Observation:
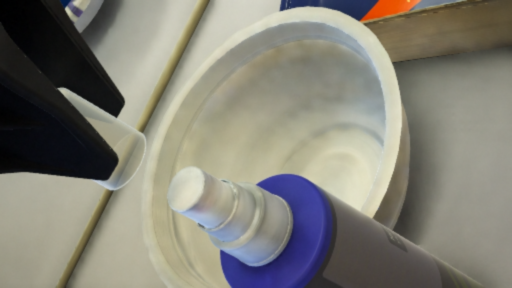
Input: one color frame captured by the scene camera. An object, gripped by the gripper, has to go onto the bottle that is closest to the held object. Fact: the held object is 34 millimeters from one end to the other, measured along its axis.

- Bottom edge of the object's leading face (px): (108, 189)
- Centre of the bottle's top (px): (184, 188)

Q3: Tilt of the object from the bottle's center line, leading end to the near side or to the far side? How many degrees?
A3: 11° to the near side

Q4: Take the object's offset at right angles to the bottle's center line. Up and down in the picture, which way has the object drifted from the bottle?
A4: Down

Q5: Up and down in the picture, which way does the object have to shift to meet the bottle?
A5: Up
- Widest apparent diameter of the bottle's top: 49 px
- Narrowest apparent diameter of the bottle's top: 33 px
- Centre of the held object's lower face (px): (124, 160)

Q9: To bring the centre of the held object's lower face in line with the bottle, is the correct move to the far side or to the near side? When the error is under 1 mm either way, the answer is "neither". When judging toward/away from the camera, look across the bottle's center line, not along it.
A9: Near side
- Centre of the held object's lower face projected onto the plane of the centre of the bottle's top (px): (180, 190)
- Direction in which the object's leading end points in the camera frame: [0.71, 0.45, 0.55]
